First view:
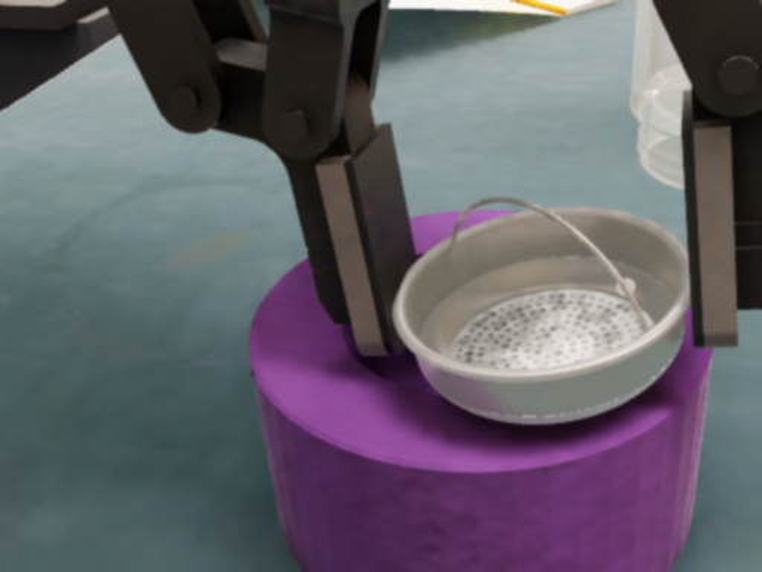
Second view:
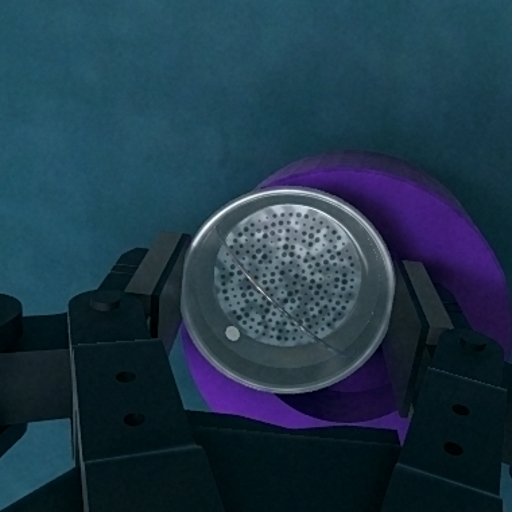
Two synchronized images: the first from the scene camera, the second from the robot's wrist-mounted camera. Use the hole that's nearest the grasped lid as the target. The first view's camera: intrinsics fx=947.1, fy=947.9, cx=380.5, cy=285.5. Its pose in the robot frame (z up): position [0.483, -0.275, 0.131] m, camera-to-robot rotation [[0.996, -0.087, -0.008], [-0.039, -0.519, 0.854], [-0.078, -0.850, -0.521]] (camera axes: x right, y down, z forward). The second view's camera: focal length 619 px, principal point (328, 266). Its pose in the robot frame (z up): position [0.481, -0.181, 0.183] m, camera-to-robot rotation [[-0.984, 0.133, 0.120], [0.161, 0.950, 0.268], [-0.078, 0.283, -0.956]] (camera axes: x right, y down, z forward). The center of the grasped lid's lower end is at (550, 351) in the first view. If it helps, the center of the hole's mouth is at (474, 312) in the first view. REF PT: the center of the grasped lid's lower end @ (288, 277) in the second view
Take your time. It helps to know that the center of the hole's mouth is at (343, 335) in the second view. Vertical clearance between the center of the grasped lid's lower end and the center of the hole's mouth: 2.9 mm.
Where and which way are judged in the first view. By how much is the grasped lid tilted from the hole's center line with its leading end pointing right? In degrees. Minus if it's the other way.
9

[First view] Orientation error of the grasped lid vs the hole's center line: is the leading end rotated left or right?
right

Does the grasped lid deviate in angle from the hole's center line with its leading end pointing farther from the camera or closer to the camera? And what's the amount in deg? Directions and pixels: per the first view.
farther, 1°

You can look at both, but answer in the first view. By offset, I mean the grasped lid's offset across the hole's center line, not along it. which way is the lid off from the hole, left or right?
right

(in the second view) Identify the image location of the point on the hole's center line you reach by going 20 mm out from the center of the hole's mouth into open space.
(338, 367)

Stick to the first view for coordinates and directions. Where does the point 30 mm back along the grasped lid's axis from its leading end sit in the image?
(525, 205)

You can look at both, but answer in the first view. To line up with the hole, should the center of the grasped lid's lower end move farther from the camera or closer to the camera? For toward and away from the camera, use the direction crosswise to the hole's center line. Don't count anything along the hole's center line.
farther

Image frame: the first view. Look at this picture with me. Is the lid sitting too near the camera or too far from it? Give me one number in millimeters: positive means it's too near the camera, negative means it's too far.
+17 mm

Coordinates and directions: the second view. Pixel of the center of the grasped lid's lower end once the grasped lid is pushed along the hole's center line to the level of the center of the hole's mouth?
(289, 274)

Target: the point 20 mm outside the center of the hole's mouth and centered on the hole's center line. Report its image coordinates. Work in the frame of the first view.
(471, 223)

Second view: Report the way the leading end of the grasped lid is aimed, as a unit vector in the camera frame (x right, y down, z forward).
[-0.07, -0.26, 0.96]

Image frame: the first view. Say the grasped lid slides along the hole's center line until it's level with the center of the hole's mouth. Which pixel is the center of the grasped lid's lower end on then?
(550, 363)

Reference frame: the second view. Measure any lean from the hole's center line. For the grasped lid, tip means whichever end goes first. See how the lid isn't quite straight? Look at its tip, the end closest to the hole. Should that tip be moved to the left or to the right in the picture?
Right

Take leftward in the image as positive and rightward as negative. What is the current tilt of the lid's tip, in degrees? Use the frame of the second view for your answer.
8°
